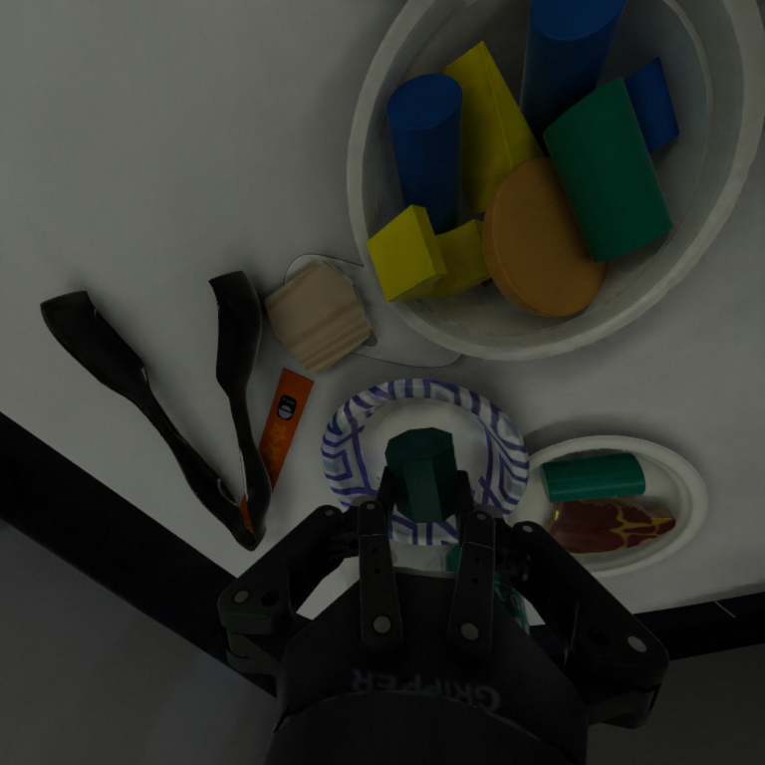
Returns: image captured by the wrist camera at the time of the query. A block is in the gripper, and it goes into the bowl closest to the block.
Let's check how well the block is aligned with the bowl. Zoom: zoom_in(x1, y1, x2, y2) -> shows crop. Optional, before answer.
zoom_in(270, 220, 650, 600)
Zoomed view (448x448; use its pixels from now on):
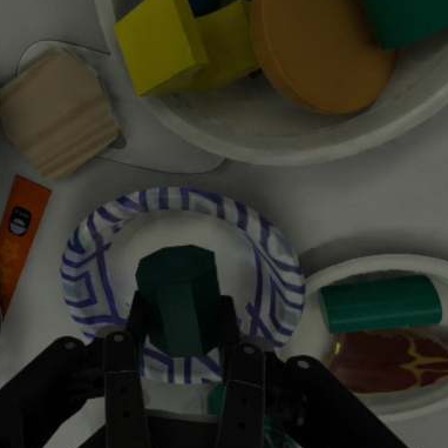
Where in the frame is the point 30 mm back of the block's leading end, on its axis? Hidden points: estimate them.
(180, 311)
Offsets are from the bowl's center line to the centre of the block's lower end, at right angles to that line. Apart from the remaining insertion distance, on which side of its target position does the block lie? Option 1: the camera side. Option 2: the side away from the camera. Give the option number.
1
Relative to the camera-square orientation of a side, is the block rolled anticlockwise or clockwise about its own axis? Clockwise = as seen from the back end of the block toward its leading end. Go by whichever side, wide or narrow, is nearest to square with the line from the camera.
Anticlockwise
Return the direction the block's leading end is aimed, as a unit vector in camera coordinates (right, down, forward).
[0.16, -0.31, 0.94]
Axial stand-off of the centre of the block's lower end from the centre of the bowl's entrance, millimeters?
14.6 mm
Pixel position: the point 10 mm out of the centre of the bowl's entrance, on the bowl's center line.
(174, 313)
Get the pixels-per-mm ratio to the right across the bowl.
1.6
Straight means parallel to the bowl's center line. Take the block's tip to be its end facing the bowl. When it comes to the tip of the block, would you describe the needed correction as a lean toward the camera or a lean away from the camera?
Toward
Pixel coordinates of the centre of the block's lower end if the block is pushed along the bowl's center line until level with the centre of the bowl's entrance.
(184, 262)
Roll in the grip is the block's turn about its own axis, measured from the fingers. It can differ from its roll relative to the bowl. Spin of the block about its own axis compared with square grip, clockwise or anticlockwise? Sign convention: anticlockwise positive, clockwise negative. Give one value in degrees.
11
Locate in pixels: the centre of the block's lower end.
(183, 278)
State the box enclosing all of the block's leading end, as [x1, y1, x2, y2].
[160, 243, 205, 310]
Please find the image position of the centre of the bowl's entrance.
(175, 302)
